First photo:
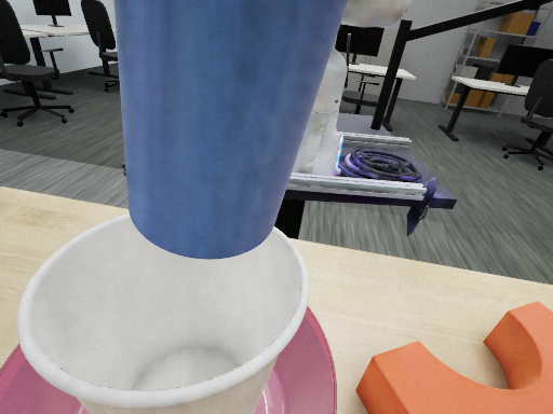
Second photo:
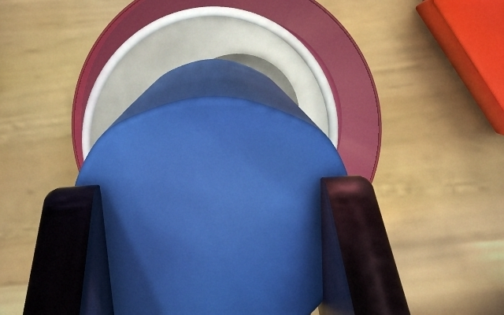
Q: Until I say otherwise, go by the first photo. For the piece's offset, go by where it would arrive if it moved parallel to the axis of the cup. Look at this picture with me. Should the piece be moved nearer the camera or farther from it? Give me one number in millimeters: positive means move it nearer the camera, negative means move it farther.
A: +1.7 mm
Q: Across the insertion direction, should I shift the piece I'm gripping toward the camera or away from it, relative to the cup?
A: I should shift it toward the camera.
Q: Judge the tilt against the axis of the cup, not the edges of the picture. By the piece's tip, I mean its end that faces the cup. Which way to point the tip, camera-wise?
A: Toward the camera.
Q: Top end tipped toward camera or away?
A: toward
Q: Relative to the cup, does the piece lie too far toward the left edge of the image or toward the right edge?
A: It lies too far toward the right edge.
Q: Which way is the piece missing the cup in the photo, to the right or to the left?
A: It's missing it to the right.
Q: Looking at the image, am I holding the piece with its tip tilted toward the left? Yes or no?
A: Yes
